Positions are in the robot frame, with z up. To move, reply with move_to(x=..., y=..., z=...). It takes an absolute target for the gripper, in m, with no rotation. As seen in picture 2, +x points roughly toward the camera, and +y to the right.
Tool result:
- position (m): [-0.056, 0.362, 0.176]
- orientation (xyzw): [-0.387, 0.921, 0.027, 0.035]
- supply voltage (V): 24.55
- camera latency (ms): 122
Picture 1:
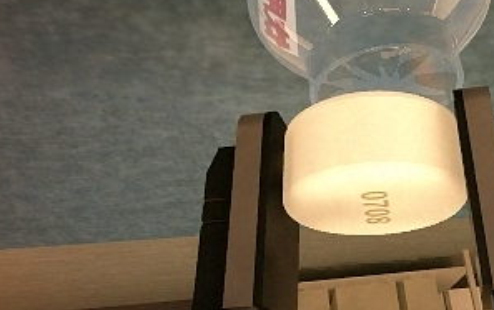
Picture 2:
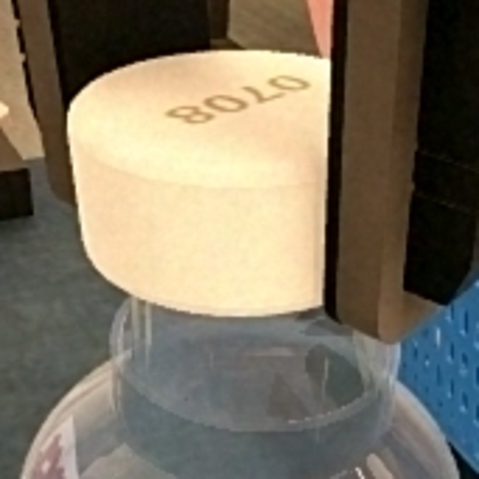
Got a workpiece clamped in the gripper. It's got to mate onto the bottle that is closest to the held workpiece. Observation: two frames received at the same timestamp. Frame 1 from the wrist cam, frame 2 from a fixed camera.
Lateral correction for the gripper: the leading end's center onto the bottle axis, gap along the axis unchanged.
move_to(x=-0.051, y=0.364, z=0.176)
